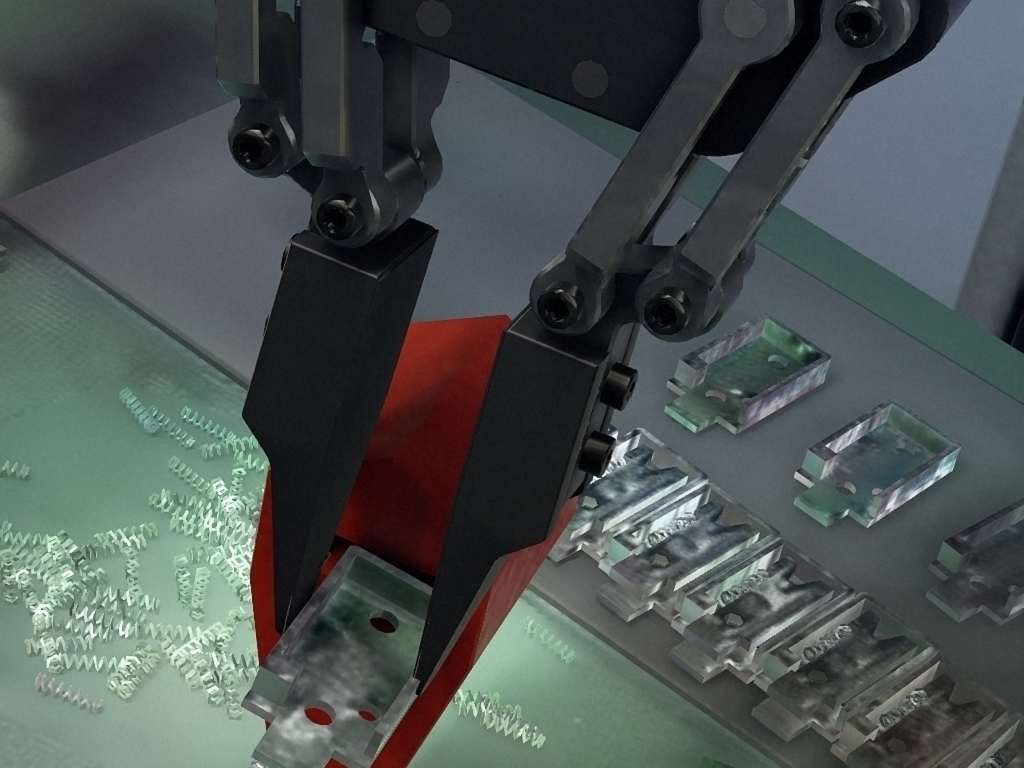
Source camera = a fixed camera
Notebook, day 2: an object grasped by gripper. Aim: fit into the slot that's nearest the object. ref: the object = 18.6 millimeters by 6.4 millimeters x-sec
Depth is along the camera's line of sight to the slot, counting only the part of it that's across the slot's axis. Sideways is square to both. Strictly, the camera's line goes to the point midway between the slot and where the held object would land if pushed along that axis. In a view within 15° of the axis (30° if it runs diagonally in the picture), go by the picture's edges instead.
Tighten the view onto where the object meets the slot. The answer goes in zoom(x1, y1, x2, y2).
zoom(280, 378, 670, 768)
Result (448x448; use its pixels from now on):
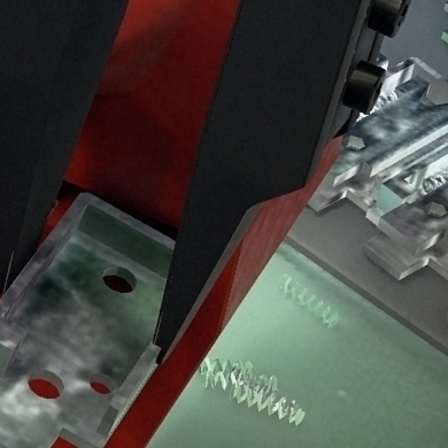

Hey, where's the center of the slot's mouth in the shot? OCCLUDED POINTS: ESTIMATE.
(101, 222)

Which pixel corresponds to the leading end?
(142, 244)

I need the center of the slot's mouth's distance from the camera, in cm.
39.4 cm

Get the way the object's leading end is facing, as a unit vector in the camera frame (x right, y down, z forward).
[0.37, -0.50, 0.78]

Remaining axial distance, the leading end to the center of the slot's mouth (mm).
4.7 mm

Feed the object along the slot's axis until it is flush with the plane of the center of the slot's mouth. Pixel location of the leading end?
(157, 223)

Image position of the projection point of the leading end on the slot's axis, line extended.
(85, 243)

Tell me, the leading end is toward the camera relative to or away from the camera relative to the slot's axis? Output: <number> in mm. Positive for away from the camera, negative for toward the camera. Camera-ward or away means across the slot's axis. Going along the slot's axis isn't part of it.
-5.4

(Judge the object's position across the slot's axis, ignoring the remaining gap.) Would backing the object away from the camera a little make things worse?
No

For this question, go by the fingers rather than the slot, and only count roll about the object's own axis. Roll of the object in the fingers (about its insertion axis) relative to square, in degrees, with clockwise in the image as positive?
8°

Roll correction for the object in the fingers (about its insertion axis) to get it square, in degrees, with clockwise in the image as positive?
-8°

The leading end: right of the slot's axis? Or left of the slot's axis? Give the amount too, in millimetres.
Right, 5.6 mm

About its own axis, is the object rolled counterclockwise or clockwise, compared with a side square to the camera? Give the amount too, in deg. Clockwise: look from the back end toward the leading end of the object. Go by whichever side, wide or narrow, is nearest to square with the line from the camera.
Counterclockwise, 8 deg

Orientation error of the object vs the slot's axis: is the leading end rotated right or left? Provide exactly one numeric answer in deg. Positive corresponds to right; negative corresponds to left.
0

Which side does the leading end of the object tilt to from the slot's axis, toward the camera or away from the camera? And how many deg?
Away, 1 deg

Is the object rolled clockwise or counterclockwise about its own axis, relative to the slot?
Clockwise

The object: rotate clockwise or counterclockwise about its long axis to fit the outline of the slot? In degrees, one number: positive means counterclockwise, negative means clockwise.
9

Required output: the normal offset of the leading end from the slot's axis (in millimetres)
7.8 mm
